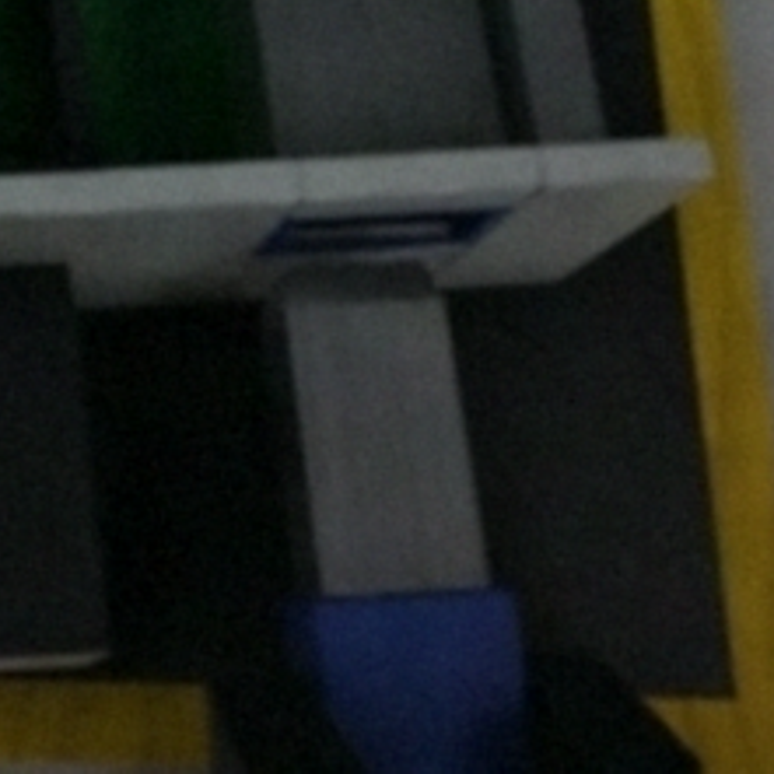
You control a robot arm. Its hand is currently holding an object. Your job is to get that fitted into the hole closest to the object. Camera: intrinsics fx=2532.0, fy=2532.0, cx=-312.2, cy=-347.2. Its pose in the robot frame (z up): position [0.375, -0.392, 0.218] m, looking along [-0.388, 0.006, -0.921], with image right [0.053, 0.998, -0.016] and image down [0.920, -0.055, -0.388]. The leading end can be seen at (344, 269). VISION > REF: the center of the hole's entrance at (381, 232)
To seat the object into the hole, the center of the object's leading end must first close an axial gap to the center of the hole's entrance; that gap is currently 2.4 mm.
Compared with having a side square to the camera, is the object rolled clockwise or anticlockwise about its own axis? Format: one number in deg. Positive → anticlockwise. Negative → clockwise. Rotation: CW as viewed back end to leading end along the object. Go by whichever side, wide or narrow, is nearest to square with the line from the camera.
-13
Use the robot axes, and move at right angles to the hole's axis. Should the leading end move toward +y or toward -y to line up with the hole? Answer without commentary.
+y
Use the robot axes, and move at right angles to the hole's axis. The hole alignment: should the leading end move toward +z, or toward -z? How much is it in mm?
+z, 1 mm
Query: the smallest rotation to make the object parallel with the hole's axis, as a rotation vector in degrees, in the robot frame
[0, -4, 0]
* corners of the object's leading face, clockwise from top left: (261, 280), (281, 266), (430, 257), (405, 271)
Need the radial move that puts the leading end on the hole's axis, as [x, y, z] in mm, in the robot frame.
[0.0, 2.9, 1.1]
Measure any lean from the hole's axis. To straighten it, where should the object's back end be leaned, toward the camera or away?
It should be leaned toward the camera.
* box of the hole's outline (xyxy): [278, 211, 489, 251]
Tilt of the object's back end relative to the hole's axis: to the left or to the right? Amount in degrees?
left, 1°
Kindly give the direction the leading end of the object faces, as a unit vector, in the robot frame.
[-1.00, 0.00, 0.04]
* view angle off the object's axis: 84°
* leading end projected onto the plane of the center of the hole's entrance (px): (339, 237)
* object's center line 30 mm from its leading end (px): (407, 699)
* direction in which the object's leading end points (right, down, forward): [-0.06, -0.93, 0.36]
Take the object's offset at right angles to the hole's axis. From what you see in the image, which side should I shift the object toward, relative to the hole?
The right
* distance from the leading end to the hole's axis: 3 mm
